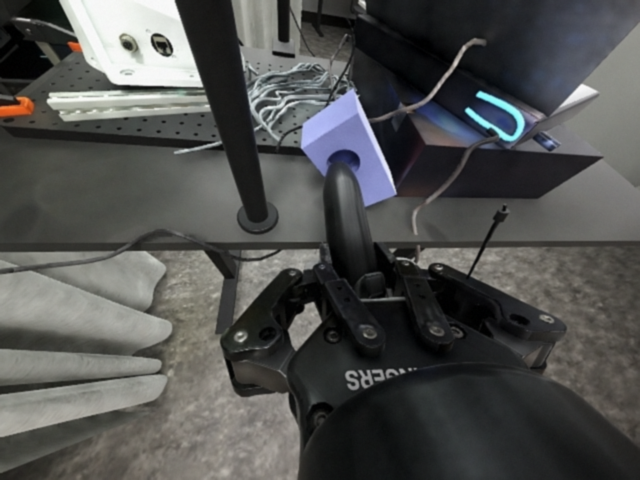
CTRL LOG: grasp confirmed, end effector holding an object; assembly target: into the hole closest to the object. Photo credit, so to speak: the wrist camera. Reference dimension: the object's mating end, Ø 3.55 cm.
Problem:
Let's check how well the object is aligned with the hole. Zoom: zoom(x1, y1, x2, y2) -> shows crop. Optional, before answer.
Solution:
zoom(270, 110, 440, 280)
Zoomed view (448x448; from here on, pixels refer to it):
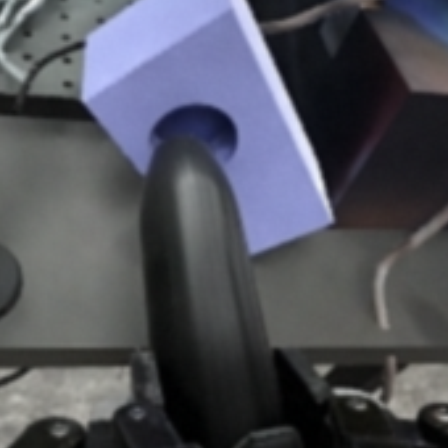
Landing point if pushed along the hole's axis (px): (178, 145)

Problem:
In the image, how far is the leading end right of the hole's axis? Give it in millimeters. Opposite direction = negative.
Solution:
-6
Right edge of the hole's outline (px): (237, 138)

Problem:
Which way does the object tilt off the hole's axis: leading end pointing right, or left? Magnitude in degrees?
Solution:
Left, 3°

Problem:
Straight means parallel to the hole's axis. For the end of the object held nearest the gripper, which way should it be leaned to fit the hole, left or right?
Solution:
left
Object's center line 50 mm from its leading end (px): (193, 250)
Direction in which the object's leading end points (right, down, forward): [-0.06, -0.86, 0.50]
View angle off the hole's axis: 39°
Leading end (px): (179, 157)
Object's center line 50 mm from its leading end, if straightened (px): (186, 249)
